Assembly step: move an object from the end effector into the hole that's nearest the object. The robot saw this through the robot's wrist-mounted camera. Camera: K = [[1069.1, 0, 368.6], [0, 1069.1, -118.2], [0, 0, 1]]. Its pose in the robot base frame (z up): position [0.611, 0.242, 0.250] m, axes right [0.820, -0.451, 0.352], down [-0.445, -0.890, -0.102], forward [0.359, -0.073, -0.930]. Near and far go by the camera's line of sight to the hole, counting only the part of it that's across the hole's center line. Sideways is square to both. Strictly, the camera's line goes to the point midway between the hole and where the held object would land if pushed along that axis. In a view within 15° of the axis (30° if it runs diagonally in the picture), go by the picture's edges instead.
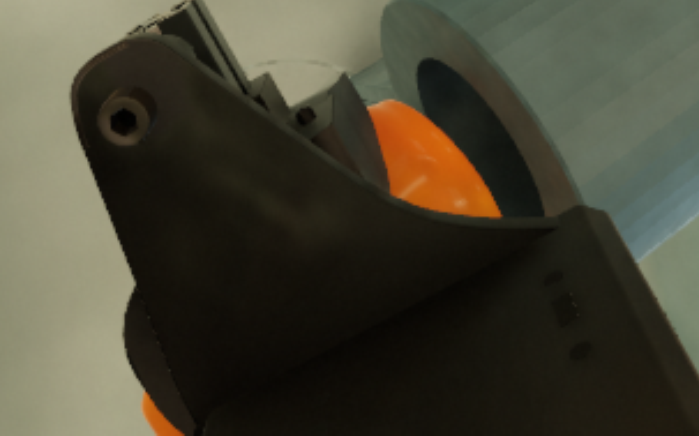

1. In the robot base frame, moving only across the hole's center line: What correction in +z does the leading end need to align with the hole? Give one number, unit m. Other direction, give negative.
-0.0017

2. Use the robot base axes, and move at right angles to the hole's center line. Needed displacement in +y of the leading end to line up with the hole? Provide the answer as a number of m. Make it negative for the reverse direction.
-0.0010

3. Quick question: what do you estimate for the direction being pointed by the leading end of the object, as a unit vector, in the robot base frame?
[0.99, 0.10, -0.08]

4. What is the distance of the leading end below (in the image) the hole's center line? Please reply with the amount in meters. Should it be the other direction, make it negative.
-0.0004

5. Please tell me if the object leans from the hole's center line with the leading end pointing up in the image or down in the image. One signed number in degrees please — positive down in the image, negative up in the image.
-7

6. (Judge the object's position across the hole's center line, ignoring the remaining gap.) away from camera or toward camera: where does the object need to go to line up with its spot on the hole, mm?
away from camera, 1.9 mm

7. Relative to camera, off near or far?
Near

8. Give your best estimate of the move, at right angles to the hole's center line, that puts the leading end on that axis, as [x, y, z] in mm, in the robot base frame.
[0.0, -1.0, -1.7]

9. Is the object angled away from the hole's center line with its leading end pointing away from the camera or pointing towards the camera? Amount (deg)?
2° away

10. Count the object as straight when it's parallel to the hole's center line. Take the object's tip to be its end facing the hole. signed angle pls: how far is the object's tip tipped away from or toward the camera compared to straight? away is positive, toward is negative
+2°
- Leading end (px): (444, 169)
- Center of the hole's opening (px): (477, 149)
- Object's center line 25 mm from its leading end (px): (329, 272)

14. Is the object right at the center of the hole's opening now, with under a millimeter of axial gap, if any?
No
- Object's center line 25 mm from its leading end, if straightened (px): (317, 256)
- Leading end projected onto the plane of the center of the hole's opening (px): (479, 145)
